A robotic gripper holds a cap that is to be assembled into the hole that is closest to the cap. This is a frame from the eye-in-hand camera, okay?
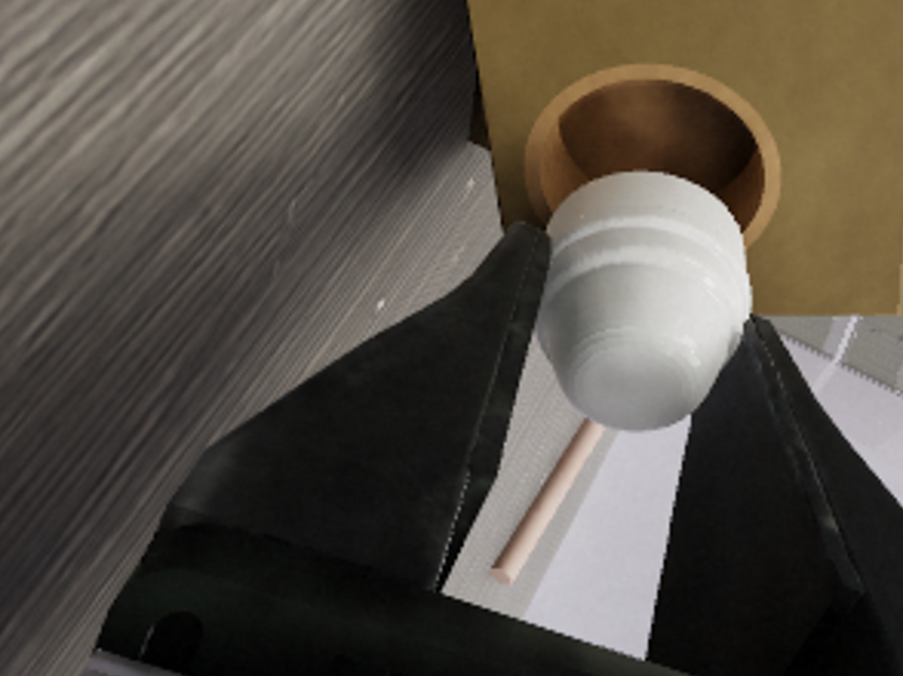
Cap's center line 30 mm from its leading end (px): (631, 388)
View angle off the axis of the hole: 34°
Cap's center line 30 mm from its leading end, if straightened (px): (626, 386)
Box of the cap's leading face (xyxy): [544, 170, 743, 328]
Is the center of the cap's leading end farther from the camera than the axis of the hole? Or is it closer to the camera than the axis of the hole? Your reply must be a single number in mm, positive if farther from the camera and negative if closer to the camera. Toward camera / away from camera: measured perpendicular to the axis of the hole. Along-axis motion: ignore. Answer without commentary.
14
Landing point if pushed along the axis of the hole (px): (644, 246)
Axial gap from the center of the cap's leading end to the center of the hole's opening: 2 mm
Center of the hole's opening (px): (651, 178)
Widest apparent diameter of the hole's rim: 225 px
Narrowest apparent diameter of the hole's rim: 187 px
